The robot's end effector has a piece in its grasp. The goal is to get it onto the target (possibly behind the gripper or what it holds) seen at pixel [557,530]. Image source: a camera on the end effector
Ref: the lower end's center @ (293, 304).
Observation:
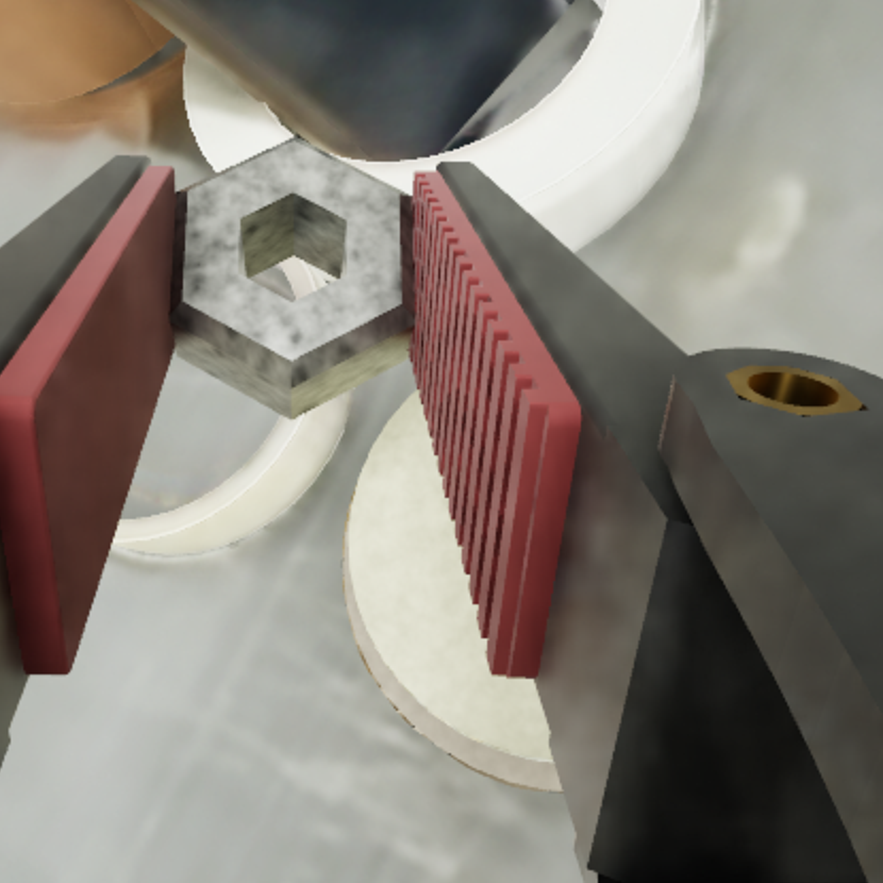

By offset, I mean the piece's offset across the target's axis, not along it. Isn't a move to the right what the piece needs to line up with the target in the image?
Yes

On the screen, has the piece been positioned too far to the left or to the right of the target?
It has been positioned too far to the left.

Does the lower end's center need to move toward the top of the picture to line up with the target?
No

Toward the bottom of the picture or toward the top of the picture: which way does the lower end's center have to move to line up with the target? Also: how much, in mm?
Down, 26 mm

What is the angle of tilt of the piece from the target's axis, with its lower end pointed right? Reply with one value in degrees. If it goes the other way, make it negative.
-20

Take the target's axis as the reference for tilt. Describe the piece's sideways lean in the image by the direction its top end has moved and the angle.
Right, 20°
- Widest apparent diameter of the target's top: 457 px
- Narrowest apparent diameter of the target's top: 432 px
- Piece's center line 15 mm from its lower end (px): (292, 248)

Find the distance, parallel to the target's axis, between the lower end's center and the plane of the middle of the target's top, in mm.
Unclear from nearly end-on: about 28 to 44 mm. A look from the side would settle it.
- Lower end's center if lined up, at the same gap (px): (531, 464)
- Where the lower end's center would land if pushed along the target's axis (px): (365, 396)
